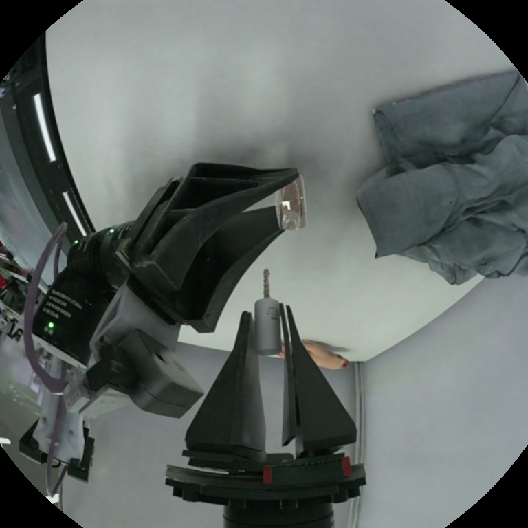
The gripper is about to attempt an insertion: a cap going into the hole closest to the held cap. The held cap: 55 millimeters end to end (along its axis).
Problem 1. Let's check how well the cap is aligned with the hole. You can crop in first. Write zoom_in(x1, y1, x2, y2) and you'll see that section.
zoom_in(210, 190, 320, 300)
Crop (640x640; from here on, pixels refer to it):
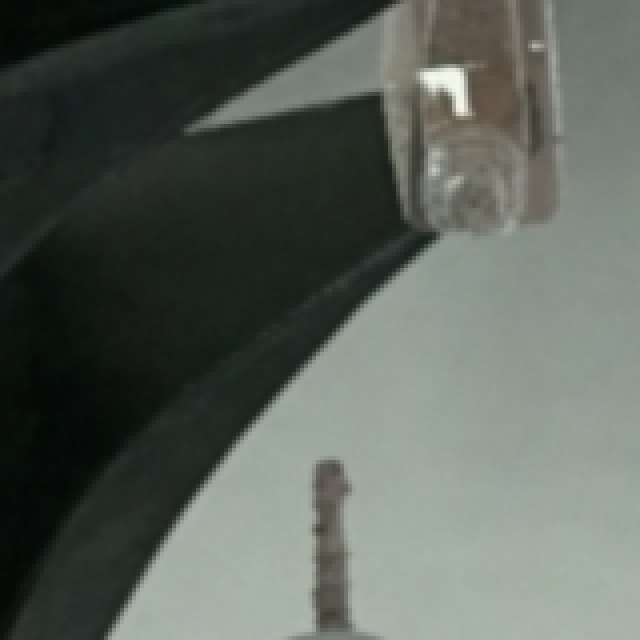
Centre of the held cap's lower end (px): x=329, y=462
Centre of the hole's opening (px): x=474, y=210
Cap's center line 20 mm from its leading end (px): x=333, y=619
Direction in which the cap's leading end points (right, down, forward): [-0.01, -0.79, 0.62]
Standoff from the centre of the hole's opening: 21.0 mm
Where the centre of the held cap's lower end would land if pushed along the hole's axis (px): x=343, y=326
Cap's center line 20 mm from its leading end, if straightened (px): x=314, y=617

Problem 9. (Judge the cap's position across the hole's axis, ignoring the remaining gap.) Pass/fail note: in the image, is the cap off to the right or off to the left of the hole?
Off to the left

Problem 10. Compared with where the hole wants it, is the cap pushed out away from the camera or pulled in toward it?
Pushed out
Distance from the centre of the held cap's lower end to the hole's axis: 24.3 mm
